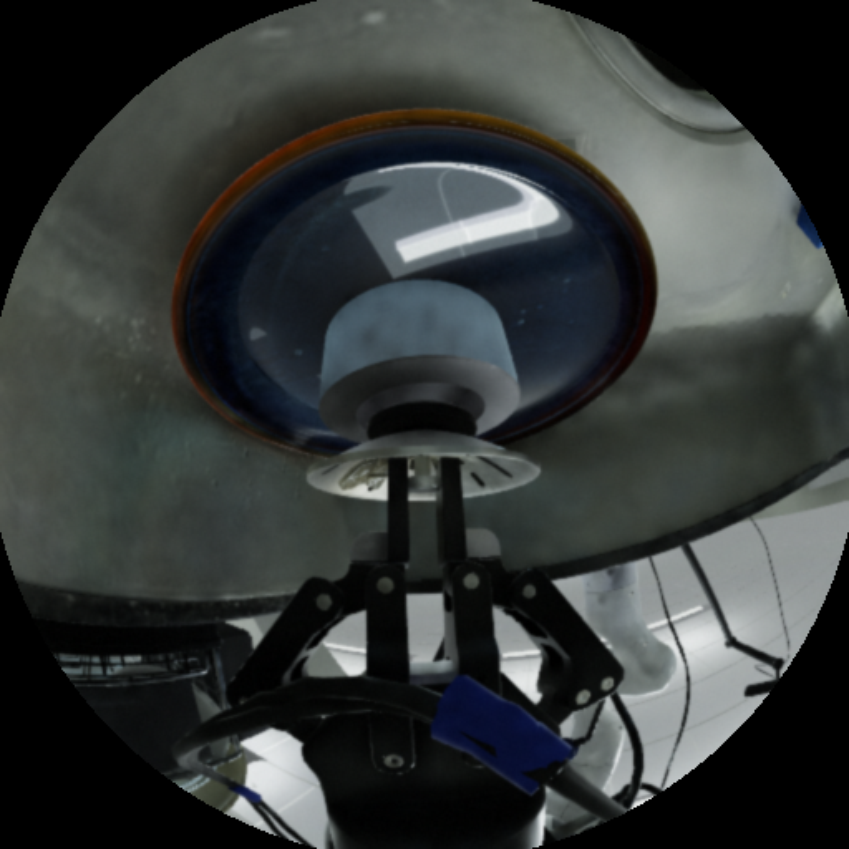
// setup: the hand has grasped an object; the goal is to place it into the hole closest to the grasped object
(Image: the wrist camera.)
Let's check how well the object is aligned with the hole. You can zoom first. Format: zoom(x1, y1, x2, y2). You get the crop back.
zoom(360, 290, 600, 530)
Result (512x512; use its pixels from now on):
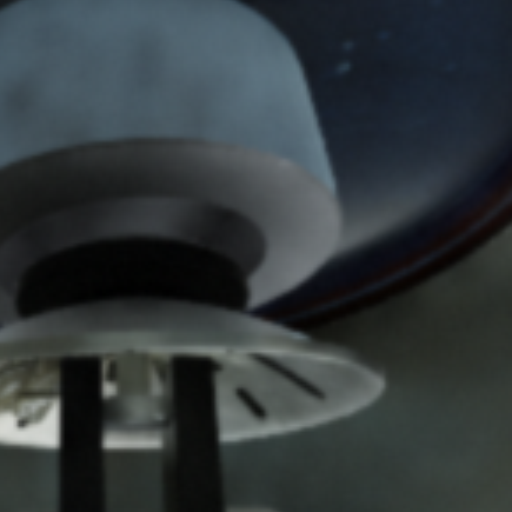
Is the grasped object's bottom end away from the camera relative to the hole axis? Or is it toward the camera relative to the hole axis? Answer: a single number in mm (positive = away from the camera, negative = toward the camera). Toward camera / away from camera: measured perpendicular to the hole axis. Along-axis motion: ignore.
-2.5
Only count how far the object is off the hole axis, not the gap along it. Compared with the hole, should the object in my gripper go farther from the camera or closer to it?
It should go farther from the camera.
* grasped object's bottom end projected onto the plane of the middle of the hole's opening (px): (130, 262)
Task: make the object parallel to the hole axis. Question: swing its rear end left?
no
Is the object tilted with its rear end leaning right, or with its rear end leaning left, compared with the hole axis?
left
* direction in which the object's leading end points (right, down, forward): [-0.03, -0.93, 0.37]
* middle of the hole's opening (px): (130, 268)
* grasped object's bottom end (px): (131, 274)
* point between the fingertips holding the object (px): (132, 382)
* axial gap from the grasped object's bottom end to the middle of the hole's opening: 2.4 mm
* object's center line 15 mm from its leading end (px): (133, 353)
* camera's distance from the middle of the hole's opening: 12.0 cm
